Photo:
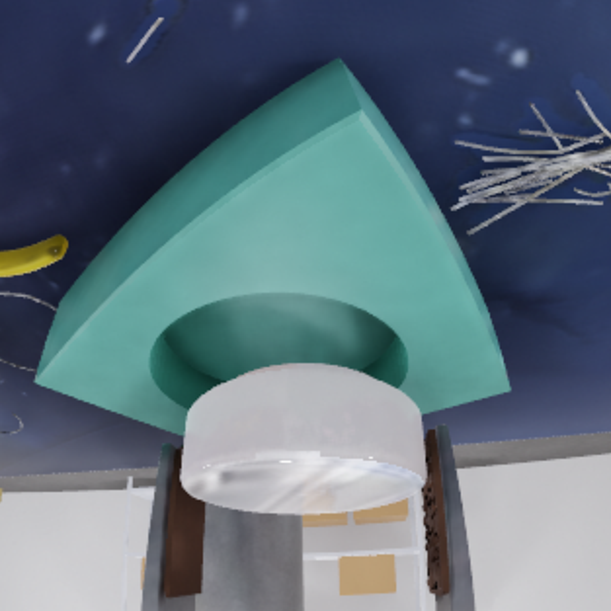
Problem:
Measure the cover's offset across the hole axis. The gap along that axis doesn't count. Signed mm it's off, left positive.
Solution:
-8 mm
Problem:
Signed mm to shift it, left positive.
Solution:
8 mm
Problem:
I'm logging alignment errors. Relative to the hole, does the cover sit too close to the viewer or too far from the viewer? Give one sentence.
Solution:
It sits too far from the viewer.
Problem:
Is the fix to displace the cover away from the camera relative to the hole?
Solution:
No
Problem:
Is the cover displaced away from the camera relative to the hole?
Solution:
Yes
